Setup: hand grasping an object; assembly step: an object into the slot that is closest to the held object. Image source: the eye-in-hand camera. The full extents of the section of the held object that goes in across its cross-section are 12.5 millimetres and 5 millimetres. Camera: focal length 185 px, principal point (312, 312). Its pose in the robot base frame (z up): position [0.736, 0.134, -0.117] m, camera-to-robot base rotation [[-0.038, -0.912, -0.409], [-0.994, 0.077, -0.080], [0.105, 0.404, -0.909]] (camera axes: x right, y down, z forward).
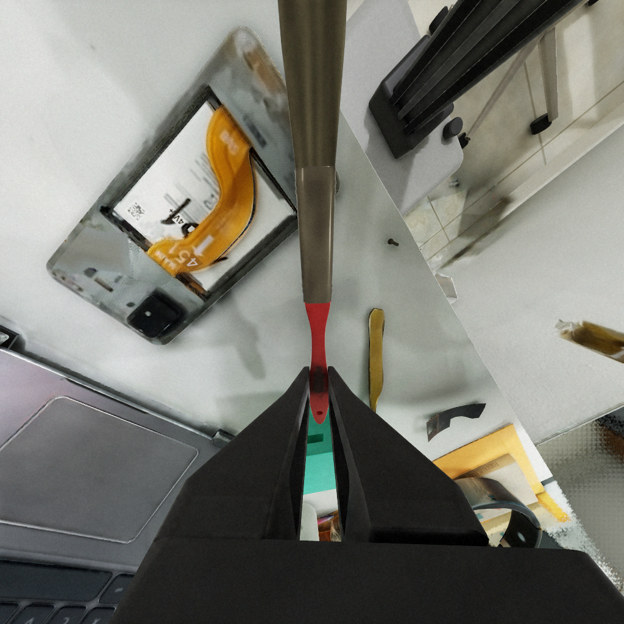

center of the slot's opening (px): (315, 438)
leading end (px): (319, 421)
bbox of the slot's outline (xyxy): [305, 433, 324, 444]
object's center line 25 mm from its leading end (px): (319, 399)
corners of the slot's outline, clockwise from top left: (305, 436), (323, 433), (324, 441), (306, 444)
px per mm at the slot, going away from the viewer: 1.4
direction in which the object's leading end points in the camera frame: [0.03, 0.85, 0.52]
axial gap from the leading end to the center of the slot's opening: 17 mm
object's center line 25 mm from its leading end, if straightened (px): (319, 395)
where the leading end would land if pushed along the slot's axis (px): (319, 436)
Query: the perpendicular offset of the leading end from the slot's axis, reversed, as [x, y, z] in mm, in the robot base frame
[0.0, 3.7, 1.3]
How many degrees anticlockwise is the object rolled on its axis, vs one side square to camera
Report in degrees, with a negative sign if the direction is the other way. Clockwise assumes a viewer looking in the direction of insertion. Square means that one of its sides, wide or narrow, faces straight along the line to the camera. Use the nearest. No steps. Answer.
1.0
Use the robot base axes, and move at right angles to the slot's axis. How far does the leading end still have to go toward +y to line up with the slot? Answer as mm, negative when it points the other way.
4
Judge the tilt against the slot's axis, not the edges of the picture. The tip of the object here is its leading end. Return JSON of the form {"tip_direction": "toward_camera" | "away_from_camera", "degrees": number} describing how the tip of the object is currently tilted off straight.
{"tip_direction": "away_from_camera", "degrees": 7.5}
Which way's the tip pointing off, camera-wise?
Away from the camera.
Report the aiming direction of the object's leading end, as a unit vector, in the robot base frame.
[-0.99, -0.01, -0.13]
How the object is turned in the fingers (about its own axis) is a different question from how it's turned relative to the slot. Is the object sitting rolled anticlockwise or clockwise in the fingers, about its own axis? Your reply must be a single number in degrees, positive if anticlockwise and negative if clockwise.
1.6
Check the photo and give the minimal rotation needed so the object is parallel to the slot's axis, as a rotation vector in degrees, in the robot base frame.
[0, 7, -1]
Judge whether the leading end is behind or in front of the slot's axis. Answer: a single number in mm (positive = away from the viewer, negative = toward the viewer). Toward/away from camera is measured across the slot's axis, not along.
2
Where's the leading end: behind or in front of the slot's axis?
behind
